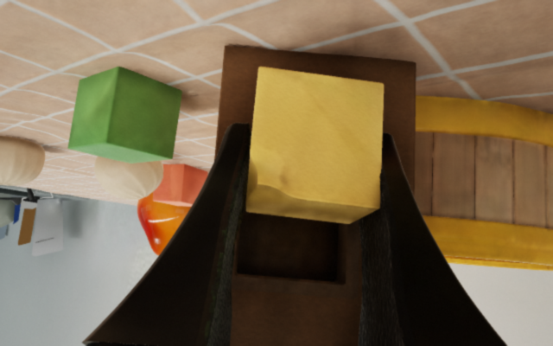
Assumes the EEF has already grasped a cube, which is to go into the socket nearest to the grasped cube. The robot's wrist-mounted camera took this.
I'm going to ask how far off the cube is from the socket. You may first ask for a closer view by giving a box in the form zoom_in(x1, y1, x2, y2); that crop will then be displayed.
zoom_in(90, 6, 430, 346)
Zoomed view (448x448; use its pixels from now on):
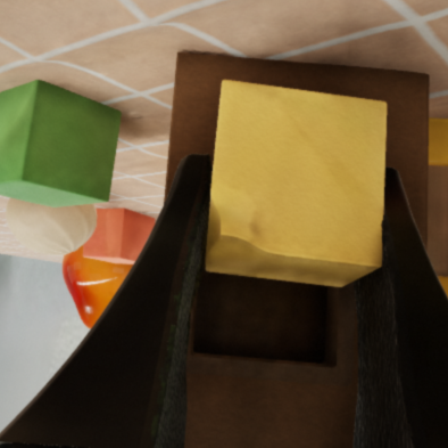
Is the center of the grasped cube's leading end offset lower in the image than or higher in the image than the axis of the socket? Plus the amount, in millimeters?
19 mm higher
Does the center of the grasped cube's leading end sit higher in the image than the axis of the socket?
Yes
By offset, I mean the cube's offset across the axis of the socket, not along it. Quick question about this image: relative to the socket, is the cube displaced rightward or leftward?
It's displaced rightward.
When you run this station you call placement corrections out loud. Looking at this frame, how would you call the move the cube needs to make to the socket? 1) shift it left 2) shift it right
1
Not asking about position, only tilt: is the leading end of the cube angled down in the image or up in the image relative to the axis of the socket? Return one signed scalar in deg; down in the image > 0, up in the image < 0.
4
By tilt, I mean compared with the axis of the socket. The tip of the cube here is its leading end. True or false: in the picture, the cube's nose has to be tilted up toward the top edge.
True
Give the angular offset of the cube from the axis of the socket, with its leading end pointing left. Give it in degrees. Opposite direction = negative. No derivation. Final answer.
2
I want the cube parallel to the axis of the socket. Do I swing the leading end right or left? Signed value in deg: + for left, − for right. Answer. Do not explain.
-2
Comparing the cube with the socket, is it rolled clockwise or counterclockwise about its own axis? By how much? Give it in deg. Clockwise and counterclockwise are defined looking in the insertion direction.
1° clockwise
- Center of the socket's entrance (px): (267,287)
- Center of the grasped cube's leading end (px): (279,212)
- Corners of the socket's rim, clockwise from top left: (201,210), (341,220), (336,367), (189,358)
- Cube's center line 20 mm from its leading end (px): (291,189)
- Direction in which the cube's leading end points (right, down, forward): [-0.08, 0.23, 0.97]
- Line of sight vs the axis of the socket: 6°
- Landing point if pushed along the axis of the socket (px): (277,215)
